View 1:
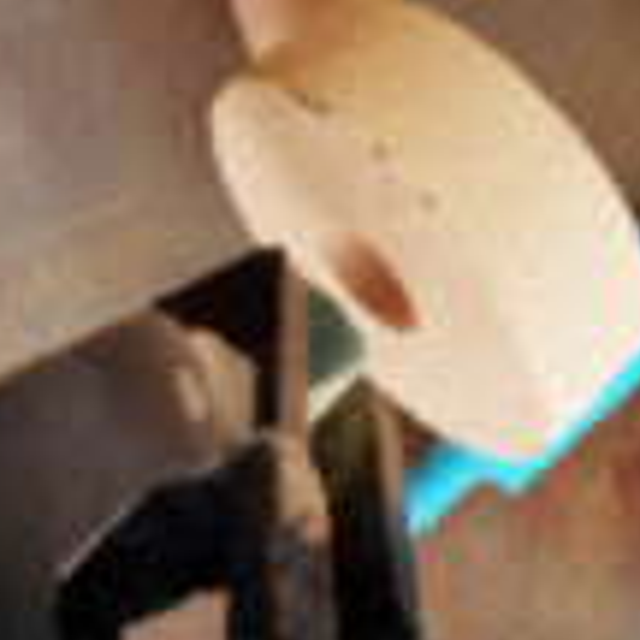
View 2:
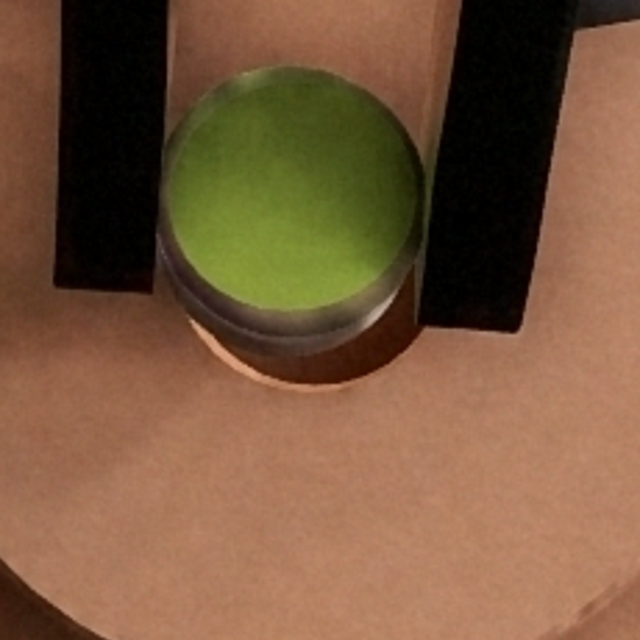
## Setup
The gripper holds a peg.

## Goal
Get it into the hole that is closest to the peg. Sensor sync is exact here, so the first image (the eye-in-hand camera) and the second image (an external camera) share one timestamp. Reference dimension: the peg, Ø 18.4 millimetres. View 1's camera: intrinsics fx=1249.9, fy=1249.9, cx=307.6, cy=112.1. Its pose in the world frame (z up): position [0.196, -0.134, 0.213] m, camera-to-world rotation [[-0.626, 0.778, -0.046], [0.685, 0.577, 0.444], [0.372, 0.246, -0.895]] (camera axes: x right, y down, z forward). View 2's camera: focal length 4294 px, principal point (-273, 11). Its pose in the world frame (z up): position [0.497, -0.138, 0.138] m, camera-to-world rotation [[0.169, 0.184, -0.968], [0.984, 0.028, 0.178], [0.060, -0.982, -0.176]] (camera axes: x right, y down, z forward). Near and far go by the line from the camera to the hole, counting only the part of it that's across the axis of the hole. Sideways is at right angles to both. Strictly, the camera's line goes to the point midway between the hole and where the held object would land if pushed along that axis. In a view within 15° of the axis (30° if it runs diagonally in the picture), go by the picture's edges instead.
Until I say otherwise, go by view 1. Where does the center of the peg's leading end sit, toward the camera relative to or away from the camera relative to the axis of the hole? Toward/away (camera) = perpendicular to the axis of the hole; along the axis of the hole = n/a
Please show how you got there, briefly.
Leading end at (315, 314), hole at (364, 276)
Gap along the axis ≈ 9.7 mm
Pushed straight in, it lands at (366, 269)
Its miss has a component of 6.1 px toward the camera
Scale that way ≈ 2.43 px/mm
Offset = 6.1 / 2.43 = 2.5 mm
Answer: toward
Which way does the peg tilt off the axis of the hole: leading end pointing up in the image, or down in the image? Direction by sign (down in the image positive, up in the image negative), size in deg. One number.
-6
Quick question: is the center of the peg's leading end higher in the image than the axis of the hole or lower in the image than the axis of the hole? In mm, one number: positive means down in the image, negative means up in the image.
-0.5
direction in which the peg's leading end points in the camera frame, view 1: [0.64, -0.62, 0.45]
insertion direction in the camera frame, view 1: [0.73, -0.57, 0.38]
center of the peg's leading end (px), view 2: (282, 230)
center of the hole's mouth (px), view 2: (309, 255)
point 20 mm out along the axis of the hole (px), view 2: (301, 259)
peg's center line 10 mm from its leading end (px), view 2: (286, 214)
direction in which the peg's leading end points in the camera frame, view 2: [0.10, 0.16, 0.98]
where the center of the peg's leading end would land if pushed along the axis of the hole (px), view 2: (287, 229)
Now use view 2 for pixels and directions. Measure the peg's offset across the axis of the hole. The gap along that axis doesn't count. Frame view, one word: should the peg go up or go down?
down
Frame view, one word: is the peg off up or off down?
up
